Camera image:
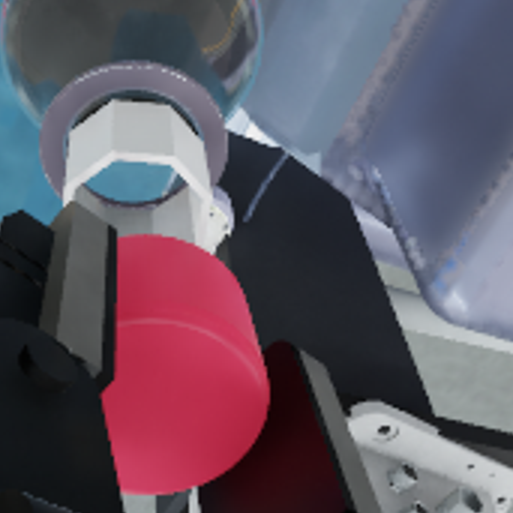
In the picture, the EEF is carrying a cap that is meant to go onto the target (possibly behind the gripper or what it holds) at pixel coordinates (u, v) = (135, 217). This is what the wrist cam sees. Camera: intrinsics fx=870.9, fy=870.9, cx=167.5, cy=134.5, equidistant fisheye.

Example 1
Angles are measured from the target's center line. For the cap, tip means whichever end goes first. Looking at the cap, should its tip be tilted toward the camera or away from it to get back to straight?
toward
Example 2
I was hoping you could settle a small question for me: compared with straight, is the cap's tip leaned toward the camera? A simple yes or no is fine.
No
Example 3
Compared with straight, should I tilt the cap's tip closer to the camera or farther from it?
Closer to the camera.
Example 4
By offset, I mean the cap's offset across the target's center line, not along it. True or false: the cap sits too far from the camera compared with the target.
True
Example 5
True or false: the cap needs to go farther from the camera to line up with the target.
False
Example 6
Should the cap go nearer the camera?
Yes
